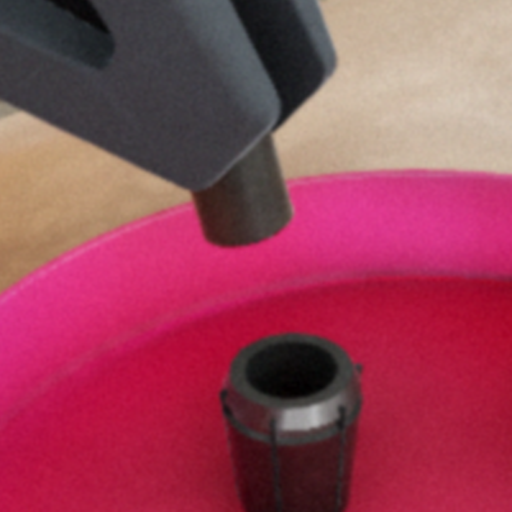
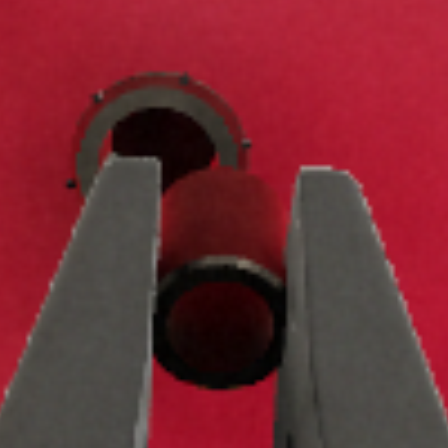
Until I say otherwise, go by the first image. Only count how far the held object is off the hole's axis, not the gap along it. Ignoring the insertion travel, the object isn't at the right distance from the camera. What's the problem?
It's too close to the camera.
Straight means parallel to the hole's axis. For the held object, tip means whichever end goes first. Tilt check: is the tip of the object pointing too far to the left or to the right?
right
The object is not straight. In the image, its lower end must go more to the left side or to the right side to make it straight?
left
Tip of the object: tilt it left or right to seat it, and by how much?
Left by 13°
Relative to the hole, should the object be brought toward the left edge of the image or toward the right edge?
It should be brought toward the right edge.
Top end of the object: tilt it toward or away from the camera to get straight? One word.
toward
